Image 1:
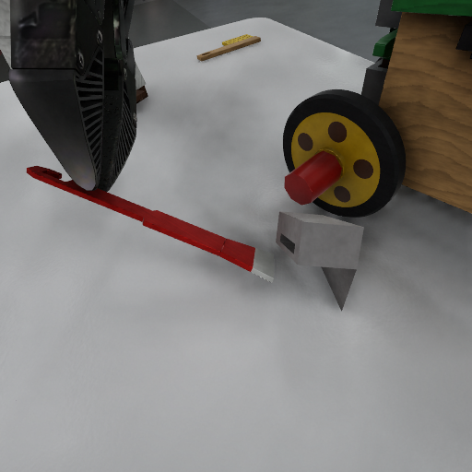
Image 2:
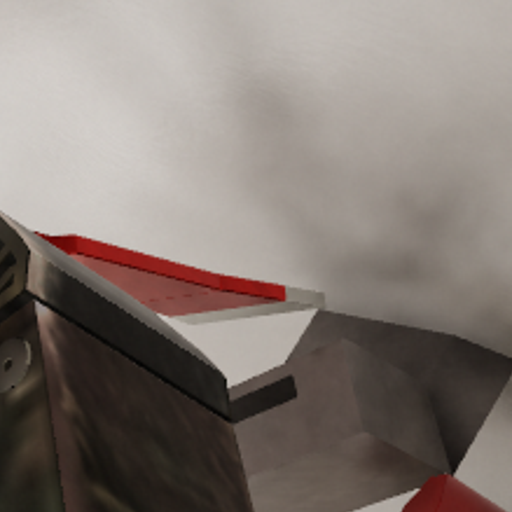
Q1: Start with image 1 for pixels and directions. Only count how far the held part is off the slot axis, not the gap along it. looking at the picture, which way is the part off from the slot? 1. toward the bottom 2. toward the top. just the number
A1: 1
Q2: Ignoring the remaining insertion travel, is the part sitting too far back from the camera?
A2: Yes.
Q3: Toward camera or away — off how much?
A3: 15 mm away from the camera.
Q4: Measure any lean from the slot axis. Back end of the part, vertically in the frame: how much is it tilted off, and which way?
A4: 18°, up
